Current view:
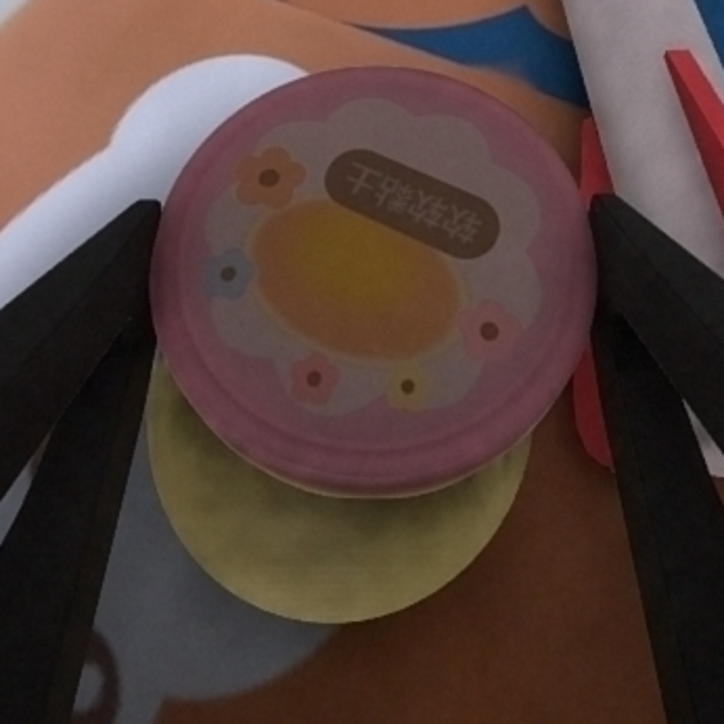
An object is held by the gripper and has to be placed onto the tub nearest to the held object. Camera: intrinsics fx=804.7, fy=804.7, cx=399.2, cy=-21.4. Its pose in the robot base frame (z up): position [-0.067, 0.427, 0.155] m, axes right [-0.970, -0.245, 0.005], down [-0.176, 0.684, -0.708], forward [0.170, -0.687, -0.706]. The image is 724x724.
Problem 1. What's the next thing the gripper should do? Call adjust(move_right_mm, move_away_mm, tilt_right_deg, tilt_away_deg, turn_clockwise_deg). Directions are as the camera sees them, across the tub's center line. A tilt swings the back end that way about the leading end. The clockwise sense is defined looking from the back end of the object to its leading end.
adjust(-5.7, -11.5, -1, -1, 0)
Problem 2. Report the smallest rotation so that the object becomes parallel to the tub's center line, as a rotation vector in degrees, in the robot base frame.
[-1, 0, 0]
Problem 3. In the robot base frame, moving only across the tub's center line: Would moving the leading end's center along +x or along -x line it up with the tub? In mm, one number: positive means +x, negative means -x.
1
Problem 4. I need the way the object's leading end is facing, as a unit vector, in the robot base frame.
[0.00, 0.02, -1.00]
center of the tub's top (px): (342,380)
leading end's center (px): (375,262)
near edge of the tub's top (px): (356,623)
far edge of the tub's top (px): (332,207)
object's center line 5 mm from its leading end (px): (375,244)
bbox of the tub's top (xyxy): [150, 207, 535, 623]
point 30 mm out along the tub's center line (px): (330,283)
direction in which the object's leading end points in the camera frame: [-0.01, 0.72, 0.69]
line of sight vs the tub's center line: 19°
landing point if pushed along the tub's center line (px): (376,293)
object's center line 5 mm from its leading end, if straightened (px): (374,245)
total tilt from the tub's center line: 1°
